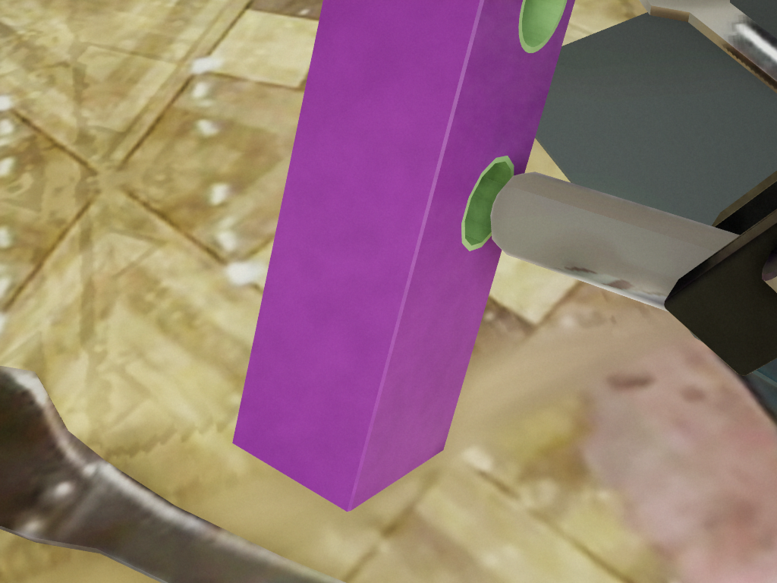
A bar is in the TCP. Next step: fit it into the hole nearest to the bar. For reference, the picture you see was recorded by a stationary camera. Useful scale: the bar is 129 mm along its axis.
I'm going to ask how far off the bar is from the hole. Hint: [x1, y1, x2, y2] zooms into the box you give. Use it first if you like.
[437, 20, 777, 360]
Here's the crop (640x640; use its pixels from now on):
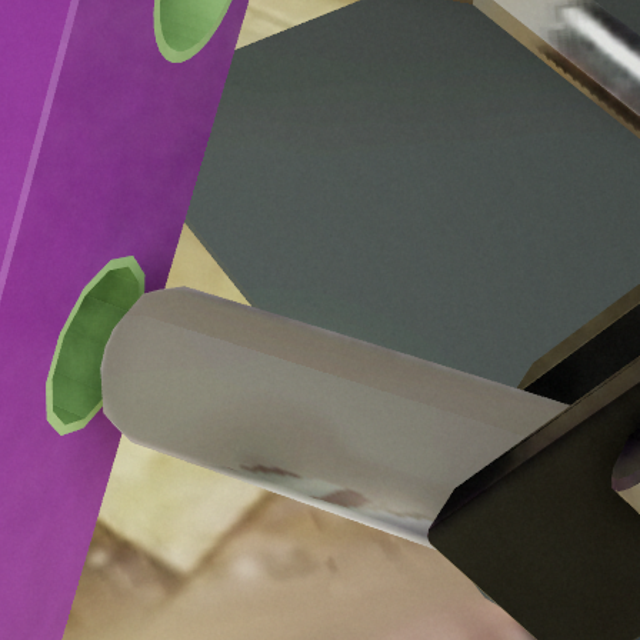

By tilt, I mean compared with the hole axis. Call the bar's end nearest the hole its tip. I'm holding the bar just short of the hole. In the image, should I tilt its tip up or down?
Up

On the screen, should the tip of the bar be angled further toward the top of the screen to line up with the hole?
Yes

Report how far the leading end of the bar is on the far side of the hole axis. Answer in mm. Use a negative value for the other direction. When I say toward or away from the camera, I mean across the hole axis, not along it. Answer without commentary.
+0.1

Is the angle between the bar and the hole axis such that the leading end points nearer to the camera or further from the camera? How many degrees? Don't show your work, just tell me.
0°

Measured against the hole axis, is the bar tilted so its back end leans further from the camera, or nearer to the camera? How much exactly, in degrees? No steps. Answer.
0°

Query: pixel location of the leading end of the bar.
[114, 349]

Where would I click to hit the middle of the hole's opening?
[96, 346]

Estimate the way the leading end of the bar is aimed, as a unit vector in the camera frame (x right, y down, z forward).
[-0.83, -0.34, 0.45]

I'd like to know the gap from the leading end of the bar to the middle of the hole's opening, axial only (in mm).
2.3 mm

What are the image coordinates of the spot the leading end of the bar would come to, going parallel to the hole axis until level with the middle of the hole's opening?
[98, 342]
